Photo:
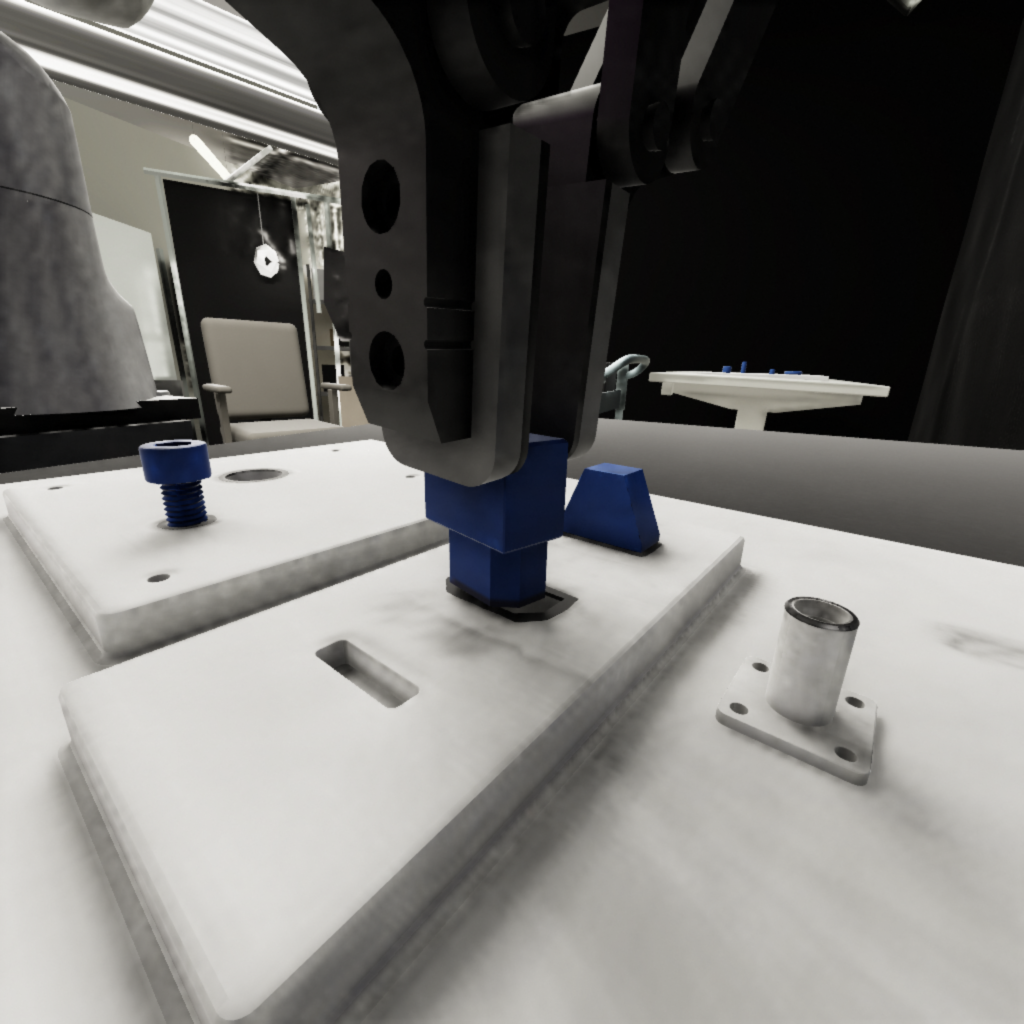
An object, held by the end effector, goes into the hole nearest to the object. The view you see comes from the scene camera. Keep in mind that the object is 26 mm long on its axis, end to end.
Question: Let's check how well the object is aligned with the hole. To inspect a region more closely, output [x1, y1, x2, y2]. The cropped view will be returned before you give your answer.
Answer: [370, 440, 620, 690]
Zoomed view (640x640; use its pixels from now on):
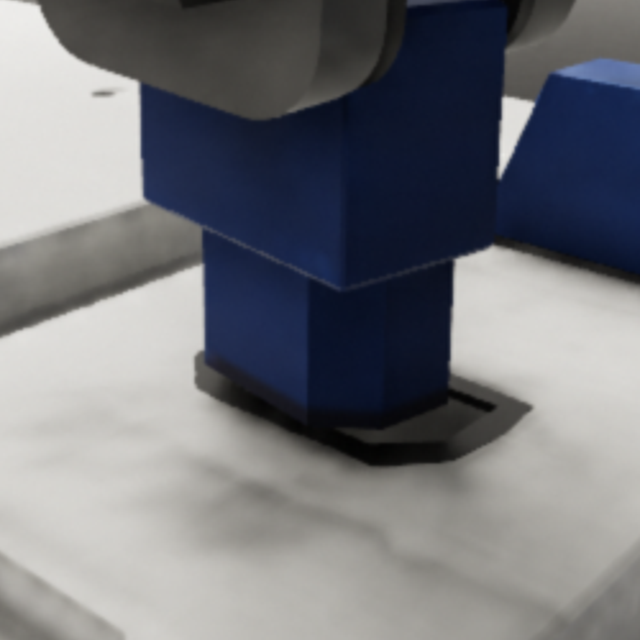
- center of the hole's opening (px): (347,388)
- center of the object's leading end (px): (308,374)
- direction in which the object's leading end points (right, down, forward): [-0.02, 0.96, 0.29]
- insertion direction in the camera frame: [-0.03, 0.95, 0.30]
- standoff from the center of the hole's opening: 2.1 mm
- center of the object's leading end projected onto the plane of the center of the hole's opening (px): (307,402)
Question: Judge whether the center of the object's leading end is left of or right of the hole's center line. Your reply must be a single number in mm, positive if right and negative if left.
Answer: -2.6
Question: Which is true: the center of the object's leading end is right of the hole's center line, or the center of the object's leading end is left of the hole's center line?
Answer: left
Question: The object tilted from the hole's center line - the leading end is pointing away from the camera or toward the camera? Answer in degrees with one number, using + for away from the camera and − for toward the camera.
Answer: -1
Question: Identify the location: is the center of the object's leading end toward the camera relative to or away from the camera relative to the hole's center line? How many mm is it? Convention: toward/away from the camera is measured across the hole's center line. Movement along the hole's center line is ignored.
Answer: 2.1 mm toward
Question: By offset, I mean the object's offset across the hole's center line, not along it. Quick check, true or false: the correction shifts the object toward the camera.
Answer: False
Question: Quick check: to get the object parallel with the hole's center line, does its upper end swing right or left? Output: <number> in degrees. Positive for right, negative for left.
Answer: 0
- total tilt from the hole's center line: 1°
